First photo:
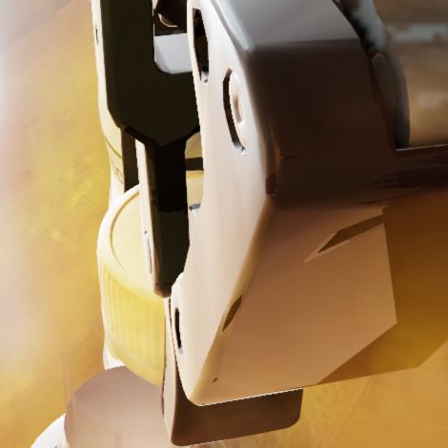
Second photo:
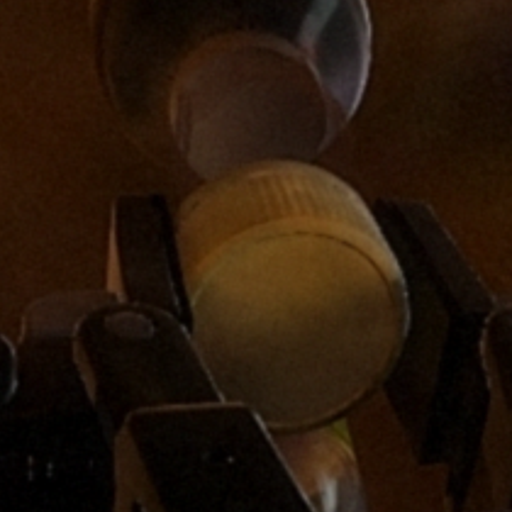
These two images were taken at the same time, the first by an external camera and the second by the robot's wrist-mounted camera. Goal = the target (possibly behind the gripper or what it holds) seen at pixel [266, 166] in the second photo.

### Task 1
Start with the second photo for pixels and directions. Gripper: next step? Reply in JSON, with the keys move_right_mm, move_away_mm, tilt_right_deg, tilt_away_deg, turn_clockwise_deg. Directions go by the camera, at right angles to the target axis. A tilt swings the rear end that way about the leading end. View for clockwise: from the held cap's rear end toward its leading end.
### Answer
{"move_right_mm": 3.2, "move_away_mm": -10.5, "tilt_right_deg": -3, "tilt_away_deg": 2, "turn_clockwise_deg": 0}
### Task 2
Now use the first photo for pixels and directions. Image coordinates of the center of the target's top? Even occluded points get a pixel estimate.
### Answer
(137, 366)
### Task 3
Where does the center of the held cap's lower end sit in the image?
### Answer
(201, 314)
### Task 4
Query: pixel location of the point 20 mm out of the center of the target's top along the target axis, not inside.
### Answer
(139, 295)
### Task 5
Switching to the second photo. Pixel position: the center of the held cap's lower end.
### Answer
(268, 270)
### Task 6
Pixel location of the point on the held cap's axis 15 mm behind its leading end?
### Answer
(285, 317)
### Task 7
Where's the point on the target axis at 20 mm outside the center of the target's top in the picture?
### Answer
(281, 224)
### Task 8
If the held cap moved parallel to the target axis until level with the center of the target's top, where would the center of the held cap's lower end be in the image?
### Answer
(260, 232)
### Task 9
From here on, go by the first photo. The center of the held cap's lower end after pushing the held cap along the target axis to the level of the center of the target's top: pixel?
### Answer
(197, 356)
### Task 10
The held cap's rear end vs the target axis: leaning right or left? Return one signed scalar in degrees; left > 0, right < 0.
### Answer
4
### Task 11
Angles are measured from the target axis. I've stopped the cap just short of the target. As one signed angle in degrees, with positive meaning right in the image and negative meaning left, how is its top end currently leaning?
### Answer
-4°
